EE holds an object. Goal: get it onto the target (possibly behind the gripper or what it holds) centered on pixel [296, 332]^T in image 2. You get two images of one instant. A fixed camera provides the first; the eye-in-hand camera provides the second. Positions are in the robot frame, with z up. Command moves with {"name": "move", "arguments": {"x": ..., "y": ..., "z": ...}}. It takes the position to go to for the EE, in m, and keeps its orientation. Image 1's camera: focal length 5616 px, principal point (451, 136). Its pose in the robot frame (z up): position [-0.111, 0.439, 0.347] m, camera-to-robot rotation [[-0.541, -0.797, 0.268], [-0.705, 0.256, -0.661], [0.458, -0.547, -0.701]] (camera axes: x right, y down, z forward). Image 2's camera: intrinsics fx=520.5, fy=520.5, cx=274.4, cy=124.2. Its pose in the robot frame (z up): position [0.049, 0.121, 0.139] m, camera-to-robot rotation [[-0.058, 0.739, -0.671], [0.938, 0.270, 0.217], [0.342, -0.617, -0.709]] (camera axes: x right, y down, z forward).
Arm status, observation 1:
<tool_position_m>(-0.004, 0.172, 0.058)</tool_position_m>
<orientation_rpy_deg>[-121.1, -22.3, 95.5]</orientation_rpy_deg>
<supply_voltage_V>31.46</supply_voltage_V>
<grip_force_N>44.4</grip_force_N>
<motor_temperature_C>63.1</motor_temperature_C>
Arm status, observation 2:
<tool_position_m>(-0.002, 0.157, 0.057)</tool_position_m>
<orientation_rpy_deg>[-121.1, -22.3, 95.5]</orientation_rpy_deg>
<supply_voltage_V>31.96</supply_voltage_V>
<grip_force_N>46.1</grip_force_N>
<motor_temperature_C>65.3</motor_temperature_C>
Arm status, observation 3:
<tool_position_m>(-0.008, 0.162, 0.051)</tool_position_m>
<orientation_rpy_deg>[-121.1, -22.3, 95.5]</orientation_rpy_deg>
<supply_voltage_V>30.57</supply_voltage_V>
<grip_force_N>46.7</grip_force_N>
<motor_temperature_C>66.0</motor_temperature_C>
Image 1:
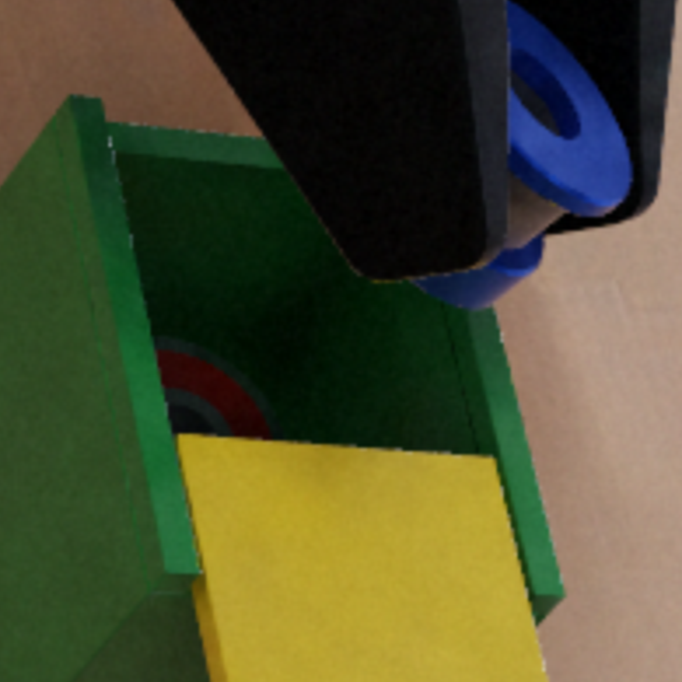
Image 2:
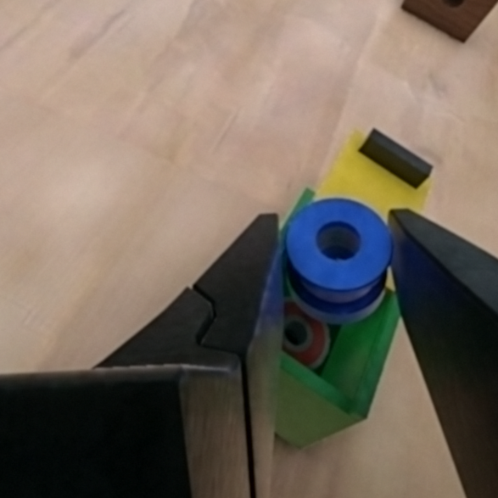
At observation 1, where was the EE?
(-0.004, 0.172, 0.058)
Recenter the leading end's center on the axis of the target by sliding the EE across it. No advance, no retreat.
{"name": "move", "arguments": {"x": -0.008, "y": 0.166, "z": 0.051}}
